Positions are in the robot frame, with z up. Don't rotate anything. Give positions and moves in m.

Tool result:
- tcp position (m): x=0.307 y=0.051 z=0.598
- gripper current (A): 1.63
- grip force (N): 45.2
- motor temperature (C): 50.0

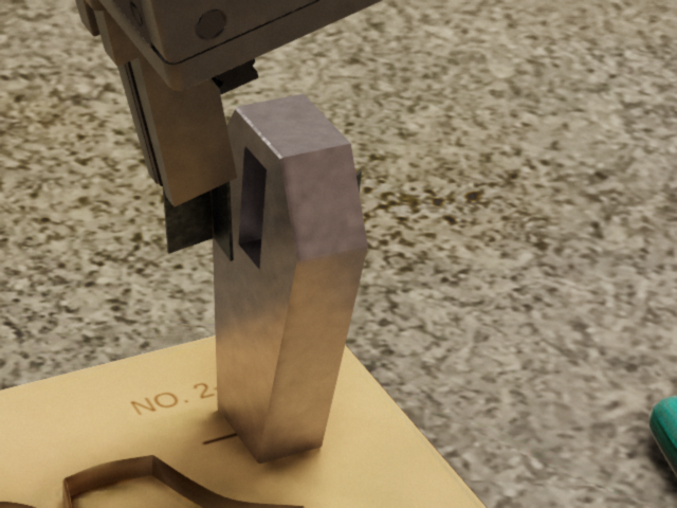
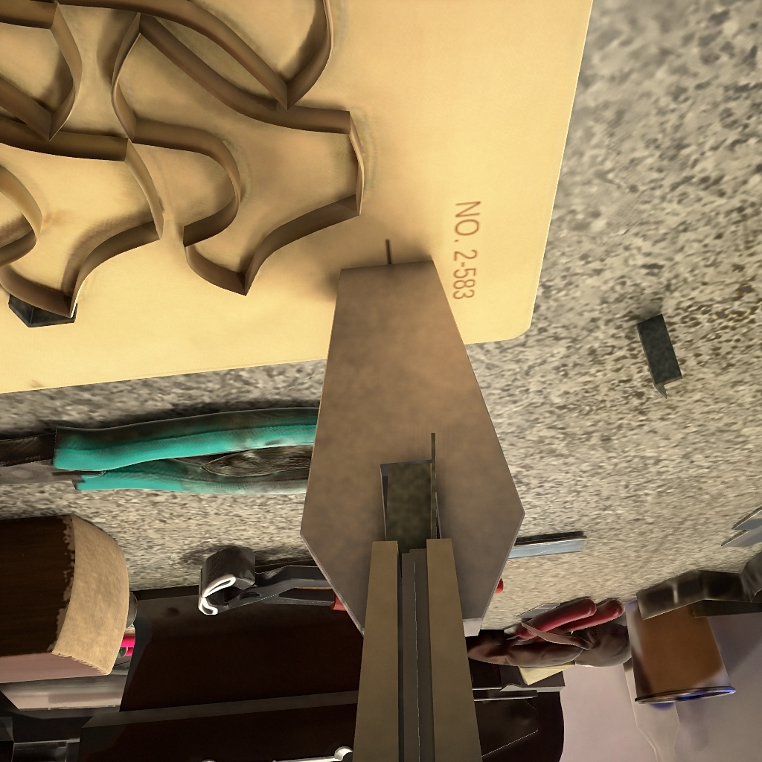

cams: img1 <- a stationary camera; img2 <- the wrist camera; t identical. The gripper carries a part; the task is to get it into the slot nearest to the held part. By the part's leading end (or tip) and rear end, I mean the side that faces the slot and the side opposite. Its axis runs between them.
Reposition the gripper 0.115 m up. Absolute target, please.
x=0.307 y=0.051 z=0.713
